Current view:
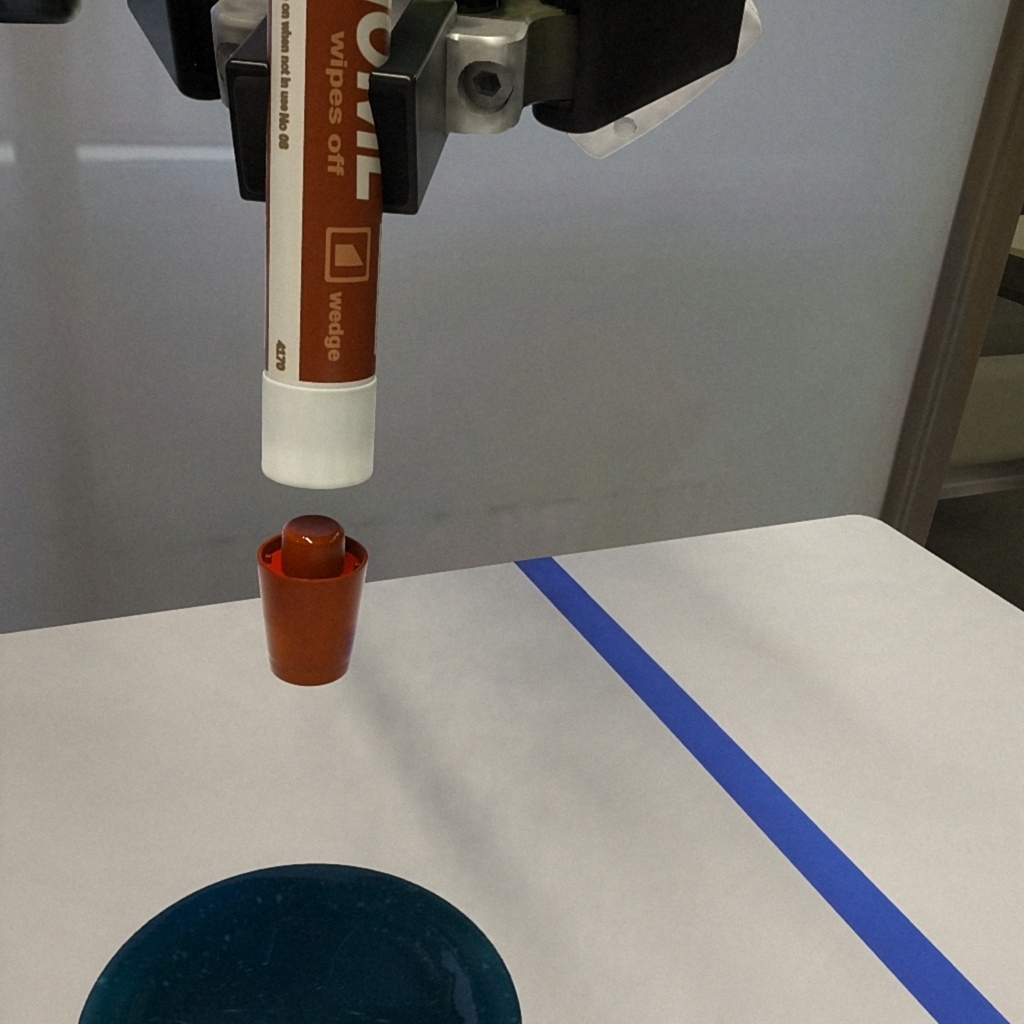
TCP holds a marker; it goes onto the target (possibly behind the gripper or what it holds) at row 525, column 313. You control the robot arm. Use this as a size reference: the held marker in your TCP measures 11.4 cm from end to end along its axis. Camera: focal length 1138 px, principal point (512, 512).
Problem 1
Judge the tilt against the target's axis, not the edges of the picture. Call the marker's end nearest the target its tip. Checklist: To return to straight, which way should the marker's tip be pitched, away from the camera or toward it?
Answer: The tip should be pitched 4.8° away from the camera.

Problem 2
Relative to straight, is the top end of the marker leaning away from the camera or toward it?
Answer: It leans 4.8 degrees away from the camera.
